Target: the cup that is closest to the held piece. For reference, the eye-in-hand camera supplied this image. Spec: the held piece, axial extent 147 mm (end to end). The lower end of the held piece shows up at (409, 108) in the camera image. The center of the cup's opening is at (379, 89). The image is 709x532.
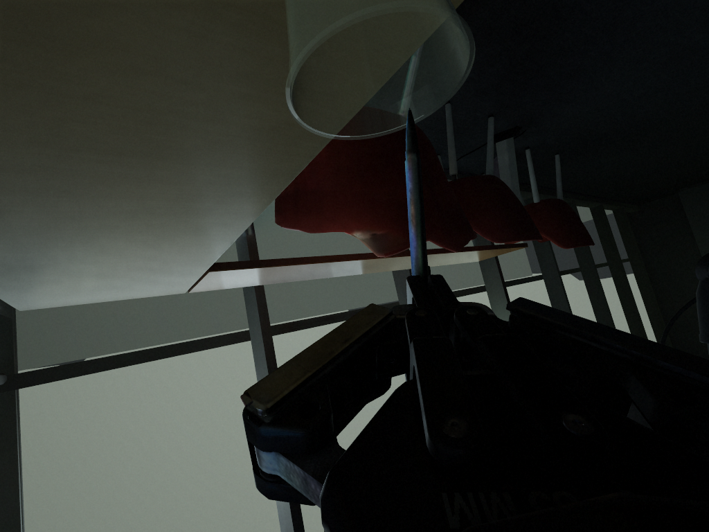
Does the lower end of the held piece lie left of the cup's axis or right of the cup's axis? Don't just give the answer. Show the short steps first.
Leading end at (409, 108), cup at (379, 89)
Gap along the axis ≈ 2.4 mm
Pushed straight in, it lands at (408, 104)
Its miss has a component of 24.7 px right
Scale that way ≈ 1.92 px/mm
Offset = 24.7 / 1.92 = 12.9 mm
Answer: Right
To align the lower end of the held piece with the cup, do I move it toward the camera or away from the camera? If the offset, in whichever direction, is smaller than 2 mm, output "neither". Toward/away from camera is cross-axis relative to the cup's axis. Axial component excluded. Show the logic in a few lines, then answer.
Leading end at (409, 108), cup at (379, 89)
Gap along the axis ≈ 2.4 mm
Pushed straight in, it lands at (408, 104)
Its miss has a component of 23.8 px away from the camera
Scale that way ≈ 1.11 px/mm
Offset = 23.8 / 1.11 = 21.4 mm
Answer: Toward
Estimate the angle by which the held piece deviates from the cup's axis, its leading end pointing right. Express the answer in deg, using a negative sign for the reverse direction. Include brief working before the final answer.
Leading end at (409, 108)
50 mm back along its center line: (414, 193)
If it were straight, that would be at (430, 190)
The difference has a component of 16.2 px left
At about 1.89 px/mm, that's 16.2 / 1.89 = 8.6 mm
Its tail end leans asin(8.6 / 50) = 10° that way, so its leading end points right
Answer: +10
